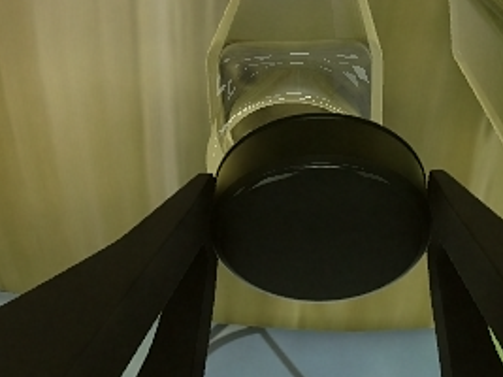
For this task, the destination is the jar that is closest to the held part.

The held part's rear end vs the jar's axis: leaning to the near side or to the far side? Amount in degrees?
8° to the far side

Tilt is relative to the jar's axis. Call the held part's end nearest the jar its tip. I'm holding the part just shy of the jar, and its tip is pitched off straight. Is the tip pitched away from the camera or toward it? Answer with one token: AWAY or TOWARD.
TOWARD

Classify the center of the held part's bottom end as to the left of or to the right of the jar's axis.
Right

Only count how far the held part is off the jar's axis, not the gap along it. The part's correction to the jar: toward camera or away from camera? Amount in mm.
Toward camera, 2 mm.

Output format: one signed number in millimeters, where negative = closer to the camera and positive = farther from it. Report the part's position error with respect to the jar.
2

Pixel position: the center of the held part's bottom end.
[320, 194]

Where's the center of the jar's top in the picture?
[293, 169]

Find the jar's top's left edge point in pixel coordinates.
[204, 166]

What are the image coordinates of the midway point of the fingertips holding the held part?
[321, 196]

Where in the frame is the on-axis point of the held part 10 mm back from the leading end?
[321, 231]

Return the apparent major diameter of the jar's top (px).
177

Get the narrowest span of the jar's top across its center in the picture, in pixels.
144

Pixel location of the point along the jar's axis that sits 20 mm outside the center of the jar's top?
[289, 231]

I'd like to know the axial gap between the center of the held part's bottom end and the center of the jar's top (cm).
0.6

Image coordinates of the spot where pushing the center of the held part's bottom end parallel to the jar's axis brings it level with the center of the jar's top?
[320, 177]

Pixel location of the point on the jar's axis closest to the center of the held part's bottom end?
[292, 186]

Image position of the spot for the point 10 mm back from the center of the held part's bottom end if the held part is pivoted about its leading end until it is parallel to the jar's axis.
[320, 226]
